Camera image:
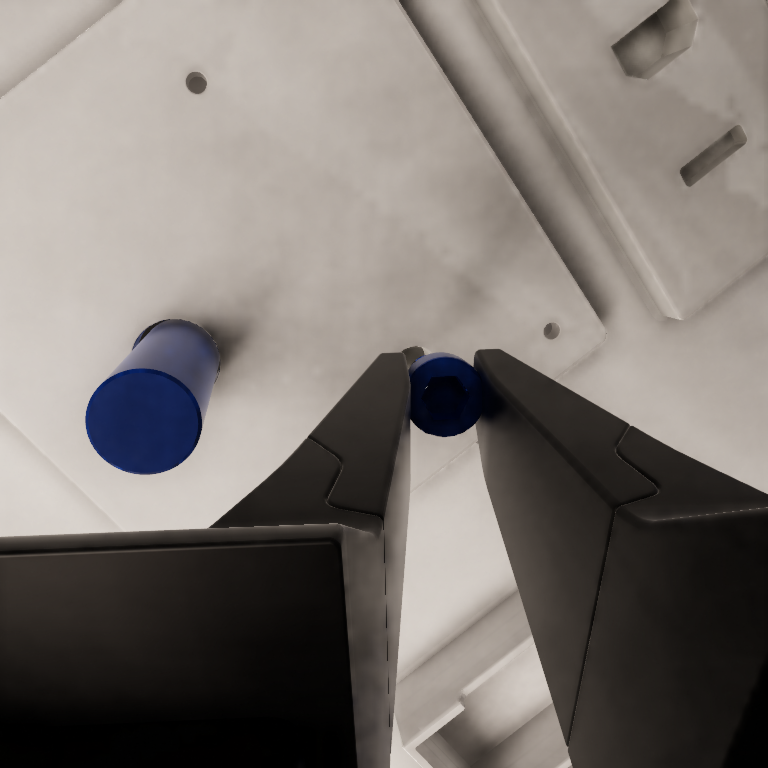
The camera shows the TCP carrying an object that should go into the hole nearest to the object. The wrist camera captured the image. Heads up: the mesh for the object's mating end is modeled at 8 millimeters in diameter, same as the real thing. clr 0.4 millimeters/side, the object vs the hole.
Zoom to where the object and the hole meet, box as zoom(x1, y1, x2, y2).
zoom(350, 310, 540, 500)
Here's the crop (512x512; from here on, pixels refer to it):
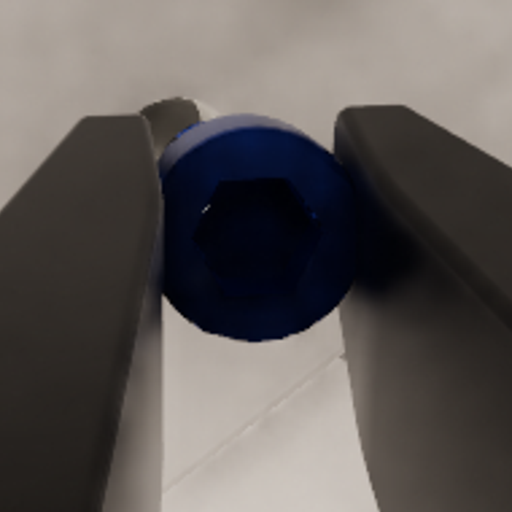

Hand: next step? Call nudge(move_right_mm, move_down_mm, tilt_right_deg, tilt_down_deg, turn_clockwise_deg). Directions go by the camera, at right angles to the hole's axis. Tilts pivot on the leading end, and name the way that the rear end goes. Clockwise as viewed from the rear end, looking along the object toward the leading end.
nudge(0.6, 1.6, 9, 6, 0)

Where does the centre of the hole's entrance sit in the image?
(175,153)

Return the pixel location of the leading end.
(212,175)

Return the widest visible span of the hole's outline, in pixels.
111 px

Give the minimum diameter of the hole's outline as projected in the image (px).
105 px

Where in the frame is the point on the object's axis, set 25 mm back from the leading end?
(250,227)

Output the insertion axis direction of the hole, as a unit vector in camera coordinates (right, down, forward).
[-0.18, -0.24, 0.95]

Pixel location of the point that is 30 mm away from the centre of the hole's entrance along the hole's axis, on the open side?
(280,254)

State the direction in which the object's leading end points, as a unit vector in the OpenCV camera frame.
[-0.02, -0.14, 0.99]

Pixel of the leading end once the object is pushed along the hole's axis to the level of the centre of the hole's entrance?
(168,133)

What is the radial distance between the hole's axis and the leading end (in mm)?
1.7 mm
